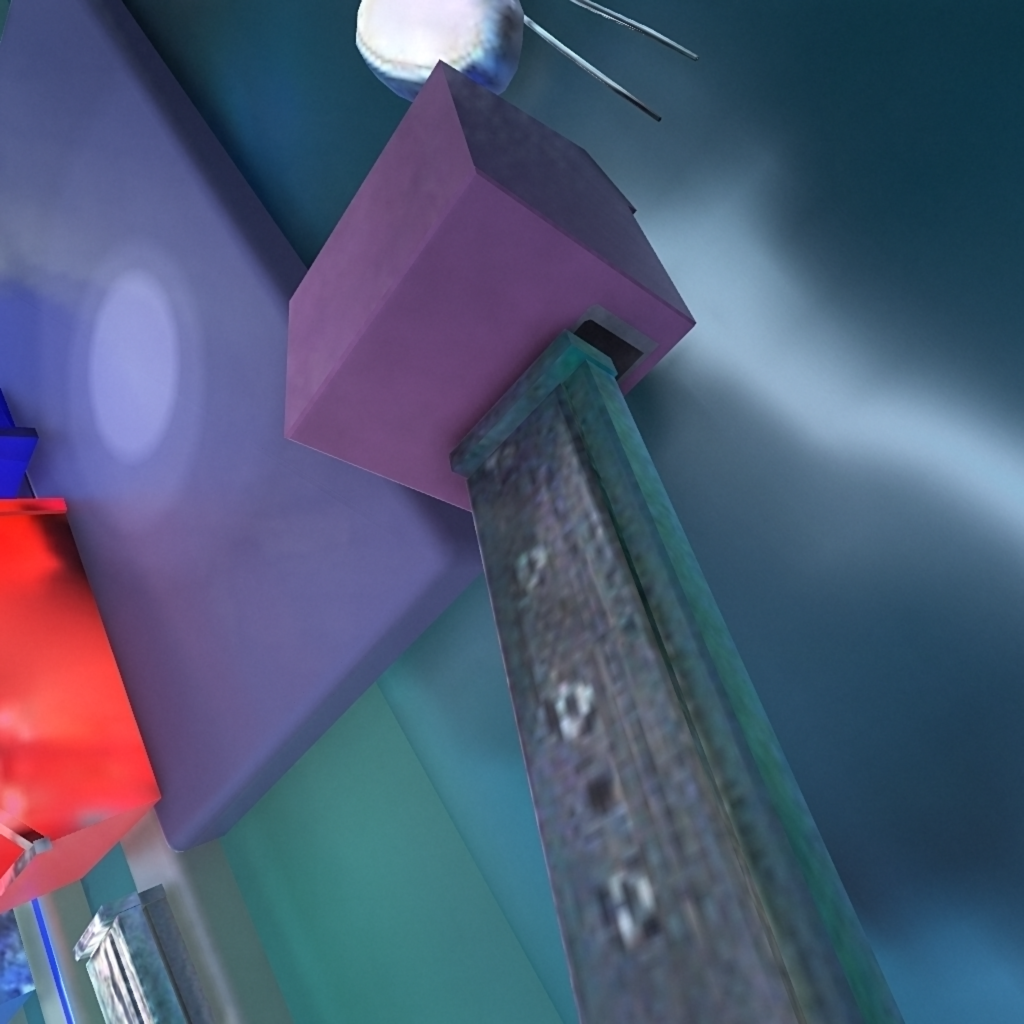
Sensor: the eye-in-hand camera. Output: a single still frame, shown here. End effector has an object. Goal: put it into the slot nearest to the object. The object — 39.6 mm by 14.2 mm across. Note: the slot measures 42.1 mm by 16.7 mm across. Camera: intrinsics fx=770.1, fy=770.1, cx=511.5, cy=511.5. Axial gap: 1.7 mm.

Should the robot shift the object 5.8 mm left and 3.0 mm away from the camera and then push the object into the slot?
Not yet. That move goes the wrong way. Move the object 5.8 mm right and 3.0 mm away from the camera. Then guide it straight in.
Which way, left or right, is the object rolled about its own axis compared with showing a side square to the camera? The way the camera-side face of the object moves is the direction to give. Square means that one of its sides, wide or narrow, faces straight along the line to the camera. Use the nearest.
left
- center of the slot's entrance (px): (552, 404)
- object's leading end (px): (525, 407)
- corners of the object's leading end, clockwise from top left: (562, 326), (610, 358), (494, 475), (446, 453)
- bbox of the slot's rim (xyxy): [467, 317, 644, 477]
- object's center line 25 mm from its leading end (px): (550, 488)
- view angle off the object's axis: 41°
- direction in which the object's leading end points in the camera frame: [-0.19, -0.73, 0.66]
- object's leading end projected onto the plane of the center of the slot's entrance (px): (524, 402)
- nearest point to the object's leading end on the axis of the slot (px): (554, 409)
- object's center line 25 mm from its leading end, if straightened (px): (548, 488)
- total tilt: 1°
